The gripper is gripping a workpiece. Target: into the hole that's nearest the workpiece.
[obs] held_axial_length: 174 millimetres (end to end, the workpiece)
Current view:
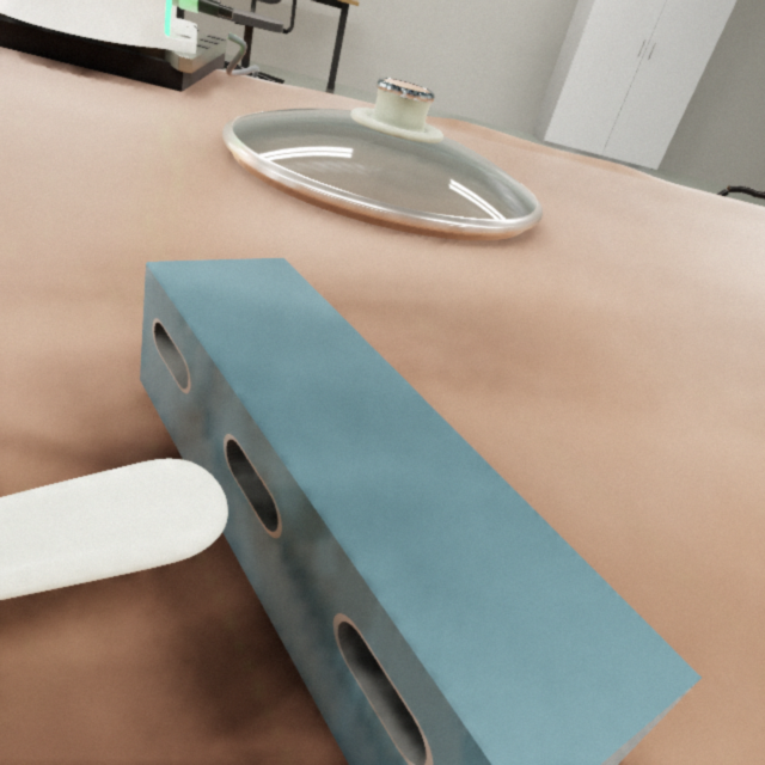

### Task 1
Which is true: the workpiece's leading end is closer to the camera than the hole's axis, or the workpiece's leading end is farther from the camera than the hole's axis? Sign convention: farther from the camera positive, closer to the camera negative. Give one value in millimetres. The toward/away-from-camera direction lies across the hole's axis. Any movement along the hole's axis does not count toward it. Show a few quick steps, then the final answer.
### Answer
Leading end at x=223, y=493, hole at x=250, y=483
Gap along the axis ≈ 8.0 mm
Pushed straight in, it lands at x=260, y=484
Its miss has a component of 9.1 px closer to the camera
Scale that way ≈ 1.89 px/mm
Offset = 9.1 / 1.89 = 4.8 mm
Answer: -4.8
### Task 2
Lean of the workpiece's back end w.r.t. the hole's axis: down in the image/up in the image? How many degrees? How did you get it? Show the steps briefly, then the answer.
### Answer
Leading end at x=223, y=493
30 mm back along its center line: x=55, y=532
If it were straight, that would be at x=57, y=537
The difference has a component of 4.8 px up in the image
At about 5.84 px/mm, that's 4.8 / 5.84 = 0.8 mm
Its back end leans asin(0.8 / 30) = 2° that way, so its leading end points down in the image
Answer: Up, 2 degrees
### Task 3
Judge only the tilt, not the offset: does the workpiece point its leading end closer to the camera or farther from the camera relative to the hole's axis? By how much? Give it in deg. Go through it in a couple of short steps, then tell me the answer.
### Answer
If it were straight, the workpiece would be seen about 70° from end-on
It's seen about 74° from end-on
Its back end leans 74 - 70 = 4° farther from the camera, so its leading end points closer to the camera
Answer: Closer, 4 degrees
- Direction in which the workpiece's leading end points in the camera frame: [0.84, -0.13, 0.53]
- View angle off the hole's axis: 68 degrees
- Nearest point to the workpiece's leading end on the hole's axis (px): x=214, y=492
